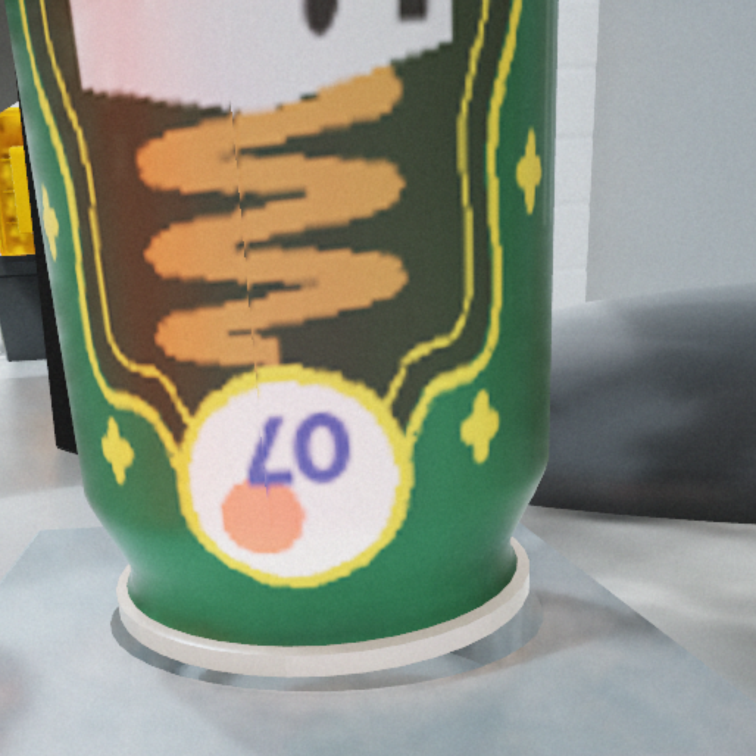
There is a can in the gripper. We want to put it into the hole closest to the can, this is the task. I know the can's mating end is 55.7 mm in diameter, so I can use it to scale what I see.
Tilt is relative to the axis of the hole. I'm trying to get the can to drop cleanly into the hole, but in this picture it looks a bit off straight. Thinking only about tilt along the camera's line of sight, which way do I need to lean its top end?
Away from the camera
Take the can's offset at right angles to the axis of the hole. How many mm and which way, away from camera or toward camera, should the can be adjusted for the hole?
2.6 mm away from the camera.
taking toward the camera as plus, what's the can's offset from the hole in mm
+2.6 mm
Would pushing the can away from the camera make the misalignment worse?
No
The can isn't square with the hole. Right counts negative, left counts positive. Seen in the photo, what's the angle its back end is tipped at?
2°
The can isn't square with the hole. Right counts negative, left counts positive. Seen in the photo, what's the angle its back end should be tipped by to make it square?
-2°
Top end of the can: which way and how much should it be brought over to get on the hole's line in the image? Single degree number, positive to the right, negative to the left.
2°
